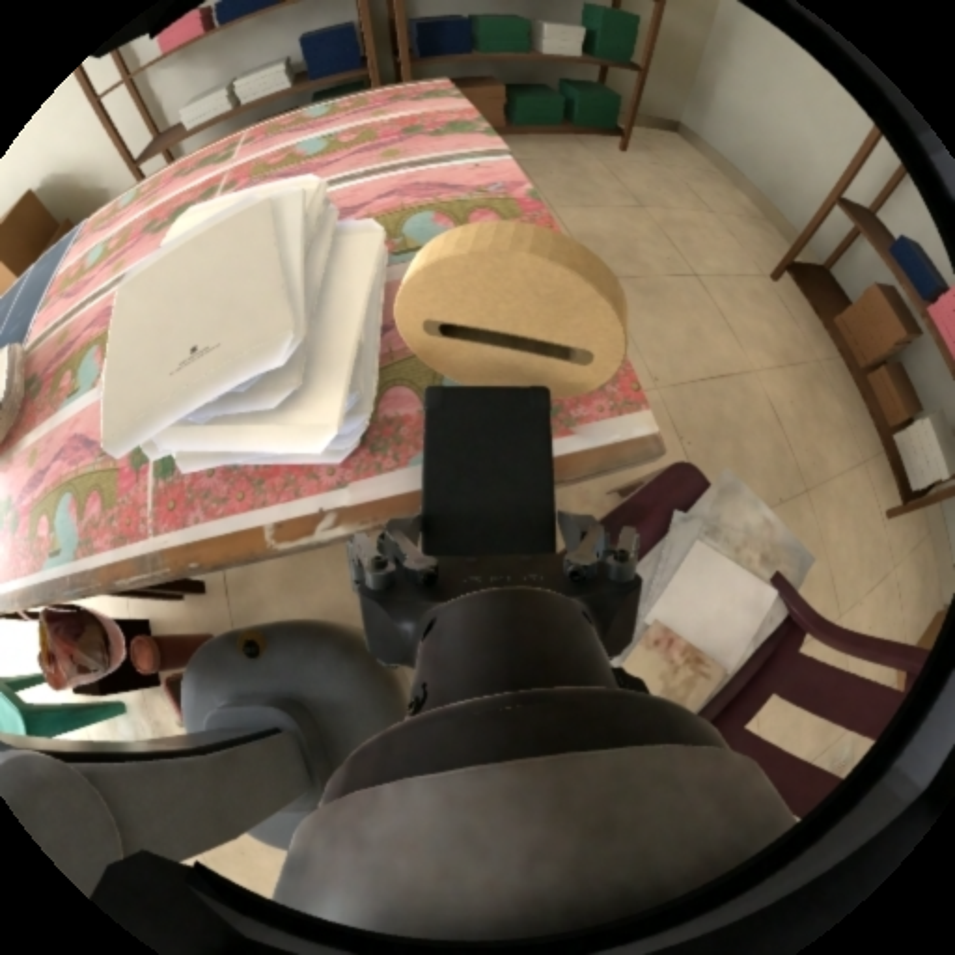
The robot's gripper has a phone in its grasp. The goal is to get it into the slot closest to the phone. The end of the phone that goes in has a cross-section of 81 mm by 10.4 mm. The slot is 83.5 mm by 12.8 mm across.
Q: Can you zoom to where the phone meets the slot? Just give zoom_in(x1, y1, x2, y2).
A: zoom_in(340, 280, 660, 600)
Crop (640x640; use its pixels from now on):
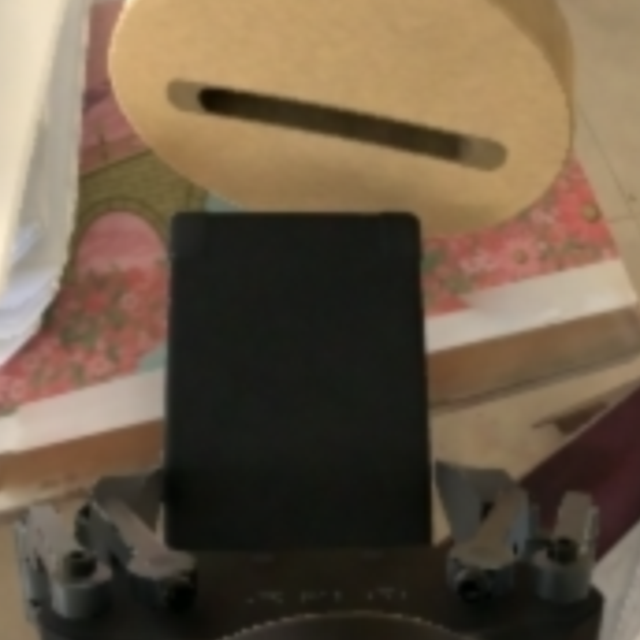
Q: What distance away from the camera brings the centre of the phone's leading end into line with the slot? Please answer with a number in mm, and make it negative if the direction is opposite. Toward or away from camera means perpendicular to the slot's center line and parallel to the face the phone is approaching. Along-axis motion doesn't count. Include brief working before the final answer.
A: Leading end at (294, 211), slot at (335, 122)
Gap along the axis ≈ 15.3 mm
Pushed straight in, it lands at (304, 173)
Its miss has a component of 56.5 px away from the camera
Scale that way ≈ 1.79 px/mm
Offset = 56.5 / 1.79 = 31.6 mm
Final answer: -31.6
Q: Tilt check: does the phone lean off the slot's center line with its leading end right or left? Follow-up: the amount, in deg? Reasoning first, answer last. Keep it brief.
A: Leading end at (294, 211)
50 mm back along its center line: (297, 361)
If it were straight, that would be at (260, 354)
The difference has a component of 37.9 px right
At about 3.34 px/mm, that's 37.9 / 3.34 = 11.3 mm
Its tail end leans asin(11.3 / 50) = 13° that way, so its leading end points left
Final answer: 13° left
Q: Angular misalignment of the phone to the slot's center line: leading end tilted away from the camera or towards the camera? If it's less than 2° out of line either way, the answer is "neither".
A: towards
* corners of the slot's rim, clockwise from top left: (196, 85), (477, 139), (468, 163), (199, 111)
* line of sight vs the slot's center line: 53°
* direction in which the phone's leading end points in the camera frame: [-0.01, -0.98, 0.22]
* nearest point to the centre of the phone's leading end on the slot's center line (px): (325, 163)
